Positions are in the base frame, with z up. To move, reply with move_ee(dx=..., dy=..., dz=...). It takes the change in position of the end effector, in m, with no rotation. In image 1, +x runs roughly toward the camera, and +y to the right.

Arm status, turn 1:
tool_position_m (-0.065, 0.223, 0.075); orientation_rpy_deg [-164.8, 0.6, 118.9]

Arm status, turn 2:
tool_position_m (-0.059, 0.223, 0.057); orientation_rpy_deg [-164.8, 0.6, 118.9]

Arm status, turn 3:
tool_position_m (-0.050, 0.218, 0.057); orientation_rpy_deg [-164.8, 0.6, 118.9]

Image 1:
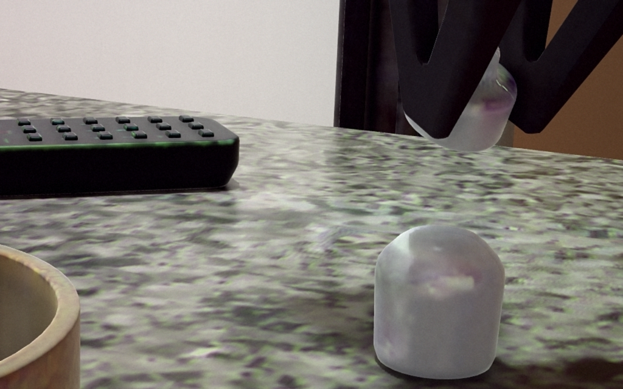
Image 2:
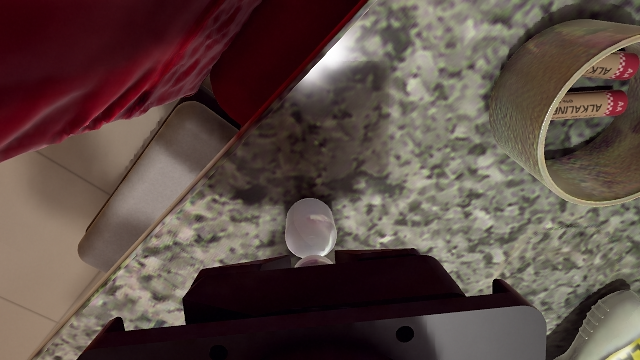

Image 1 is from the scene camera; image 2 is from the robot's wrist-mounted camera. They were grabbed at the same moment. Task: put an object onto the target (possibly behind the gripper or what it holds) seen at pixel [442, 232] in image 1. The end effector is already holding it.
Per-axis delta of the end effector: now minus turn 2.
(0.009, -0.005, 0.000)
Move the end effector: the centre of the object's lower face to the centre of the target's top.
move_ee(dx=0.000, dy=0.000, dz=-0.026)
